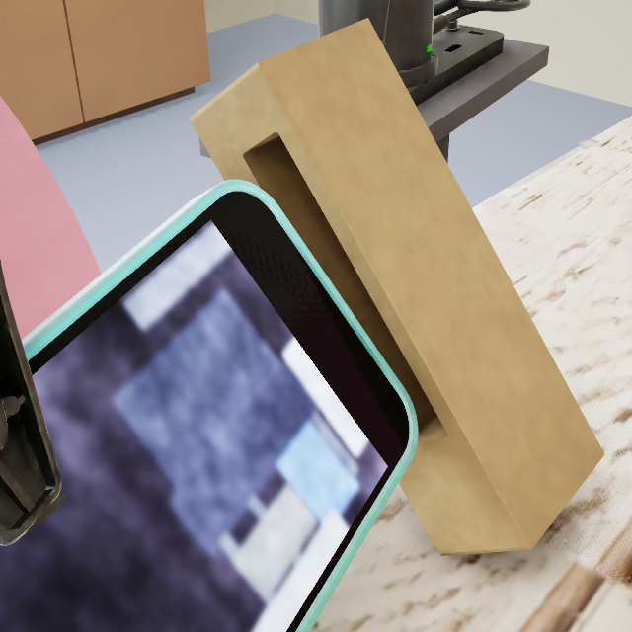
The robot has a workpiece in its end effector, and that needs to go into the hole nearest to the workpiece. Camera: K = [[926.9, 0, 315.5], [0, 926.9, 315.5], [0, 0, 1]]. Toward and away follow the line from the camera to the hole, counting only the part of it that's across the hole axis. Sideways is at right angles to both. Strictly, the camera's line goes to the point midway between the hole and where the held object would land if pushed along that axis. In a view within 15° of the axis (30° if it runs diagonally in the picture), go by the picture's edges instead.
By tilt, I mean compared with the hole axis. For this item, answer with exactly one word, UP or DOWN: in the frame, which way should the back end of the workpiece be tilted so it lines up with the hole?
UP
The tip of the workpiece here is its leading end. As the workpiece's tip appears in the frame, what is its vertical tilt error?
Tip tilted up
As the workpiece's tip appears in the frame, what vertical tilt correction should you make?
Tip tilted down
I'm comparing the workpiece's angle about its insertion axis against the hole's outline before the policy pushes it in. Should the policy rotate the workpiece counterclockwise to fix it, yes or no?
Yes.
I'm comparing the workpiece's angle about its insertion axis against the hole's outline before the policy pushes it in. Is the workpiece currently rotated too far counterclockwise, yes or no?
No.
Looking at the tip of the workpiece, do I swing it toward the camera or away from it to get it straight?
Toward
